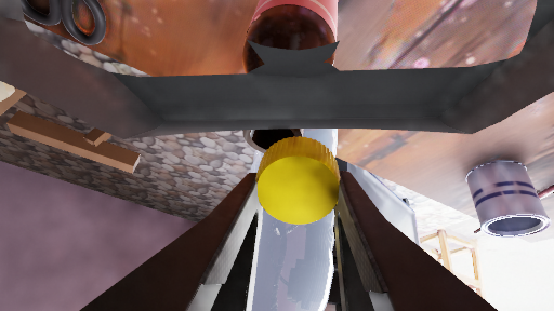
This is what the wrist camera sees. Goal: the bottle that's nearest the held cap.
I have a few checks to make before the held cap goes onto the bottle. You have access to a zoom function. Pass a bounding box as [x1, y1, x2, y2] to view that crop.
[200, 50, 410, 260]
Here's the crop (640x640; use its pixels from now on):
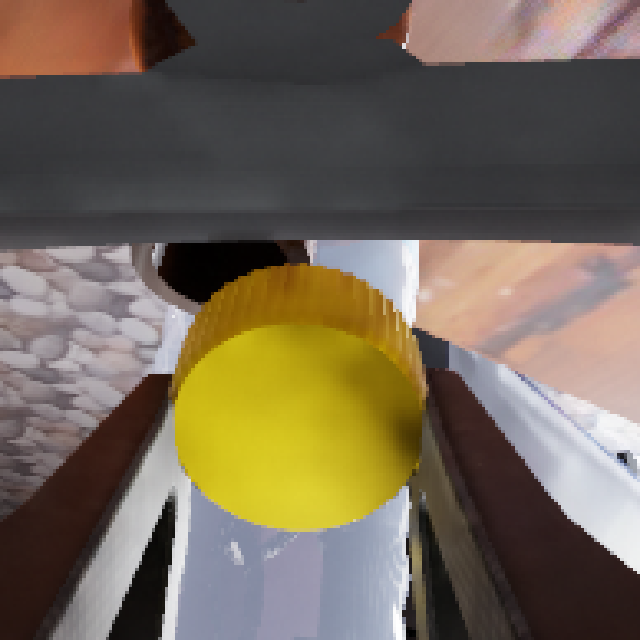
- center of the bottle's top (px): (220, 266)
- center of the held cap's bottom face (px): (299, 372)
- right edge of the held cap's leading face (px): (418, 391)
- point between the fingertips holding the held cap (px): (299, 403)
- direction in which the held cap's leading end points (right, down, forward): [0.09, -0.46, 0.89]
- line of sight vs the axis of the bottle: 50 deg
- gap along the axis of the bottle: 13.5 mm
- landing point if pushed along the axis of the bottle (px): (308, 292)
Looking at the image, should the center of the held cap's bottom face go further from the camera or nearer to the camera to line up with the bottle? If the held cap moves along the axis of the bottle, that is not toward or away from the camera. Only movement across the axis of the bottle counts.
nearer
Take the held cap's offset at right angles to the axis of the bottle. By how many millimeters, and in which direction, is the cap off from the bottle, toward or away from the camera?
2.8 mm away from the camera
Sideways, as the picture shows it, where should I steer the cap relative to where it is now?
Further left
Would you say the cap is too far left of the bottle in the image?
No
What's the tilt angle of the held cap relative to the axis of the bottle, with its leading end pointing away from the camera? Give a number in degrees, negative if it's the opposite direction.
26
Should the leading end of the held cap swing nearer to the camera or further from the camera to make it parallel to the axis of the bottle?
nearer
